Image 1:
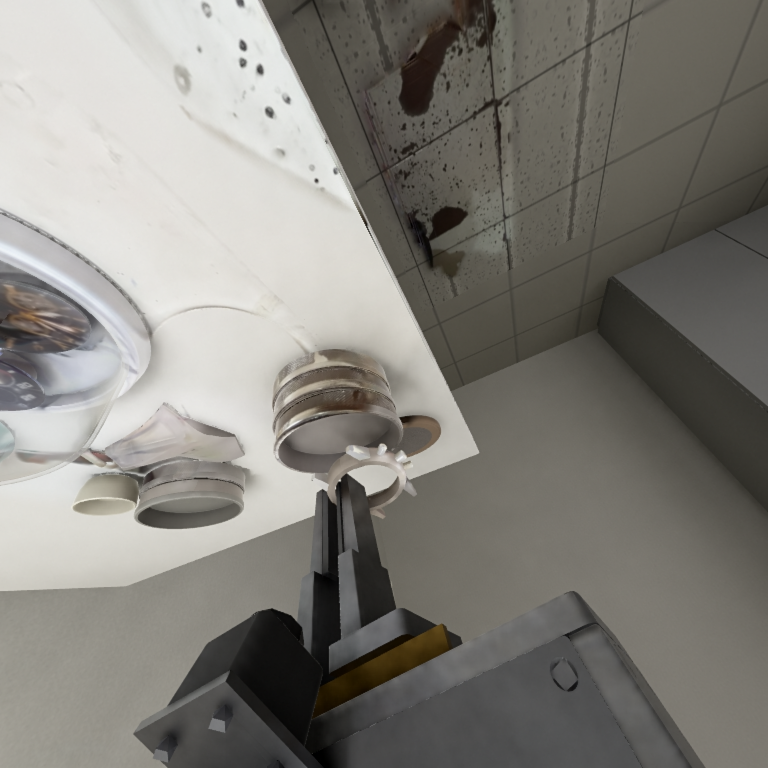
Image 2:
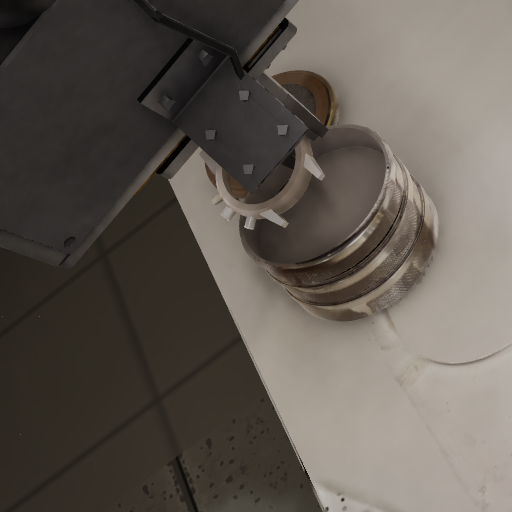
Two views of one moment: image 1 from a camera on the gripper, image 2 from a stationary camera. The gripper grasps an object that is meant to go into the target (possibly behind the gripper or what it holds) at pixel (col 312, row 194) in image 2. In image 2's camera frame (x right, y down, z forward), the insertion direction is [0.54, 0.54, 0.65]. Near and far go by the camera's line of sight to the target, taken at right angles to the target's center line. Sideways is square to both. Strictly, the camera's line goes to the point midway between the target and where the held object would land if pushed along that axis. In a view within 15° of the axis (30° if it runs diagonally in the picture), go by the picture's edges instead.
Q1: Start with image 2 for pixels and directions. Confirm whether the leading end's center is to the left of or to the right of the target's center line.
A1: Left
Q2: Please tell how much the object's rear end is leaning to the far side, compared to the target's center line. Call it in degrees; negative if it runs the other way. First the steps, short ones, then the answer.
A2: Leading end at (269, 170)
10 mm back along its center line: (256, 162)
If it were straight, that would be at (255, 155)
The difference has a component of 4.8 px to the near side
At about 1.6 px/mm, that's 4.8 / 1.6 = 3.0 mm
Its rear end leans asin(3.0 / 10) = 17° that way, so its leading end points to the far side
Answer: -17
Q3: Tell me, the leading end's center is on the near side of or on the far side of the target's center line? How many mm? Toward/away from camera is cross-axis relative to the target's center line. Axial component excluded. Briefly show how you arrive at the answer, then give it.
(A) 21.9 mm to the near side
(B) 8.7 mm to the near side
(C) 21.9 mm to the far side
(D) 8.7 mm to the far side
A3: Image 2: leading end at (269, 170), target at (312, 194)
Image 1: leading end at (365, 474), target at (341, 447)
Let g be the gap along the axis, d the offset away from image 2's camera, and s the offset to the right in image 2
s ≈ -6.2 mm
In image 2 it looks 17.6 mm out along the axis: 0.77 g + 0.64 d + 0.01 s = 17.6
In image 1 it looks 10.0 mm across the axis (right is positive): 0.56 d - 0.83 s = 10.0
Solving: g = 15.7 mm, d = 8.7 mm
Answer: D
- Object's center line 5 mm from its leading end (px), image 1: (366, 481)
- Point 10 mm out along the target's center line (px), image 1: (344, 464)
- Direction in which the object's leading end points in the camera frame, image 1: [-0.19, -0.53, 0.83]
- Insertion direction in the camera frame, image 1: [-0.22, -0.78, 0.59]
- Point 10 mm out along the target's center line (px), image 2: (299, 179)
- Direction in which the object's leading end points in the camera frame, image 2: [0.50, 0.25, 0.83]
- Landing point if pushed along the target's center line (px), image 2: (290, 194)
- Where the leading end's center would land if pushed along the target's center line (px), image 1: (360, 446)
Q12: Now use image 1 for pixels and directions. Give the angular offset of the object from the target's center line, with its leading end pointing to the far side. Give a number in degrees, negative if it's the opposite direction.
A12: 20
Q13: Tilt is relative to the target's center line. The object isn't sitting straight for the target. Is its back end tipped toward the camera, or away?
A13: Toward
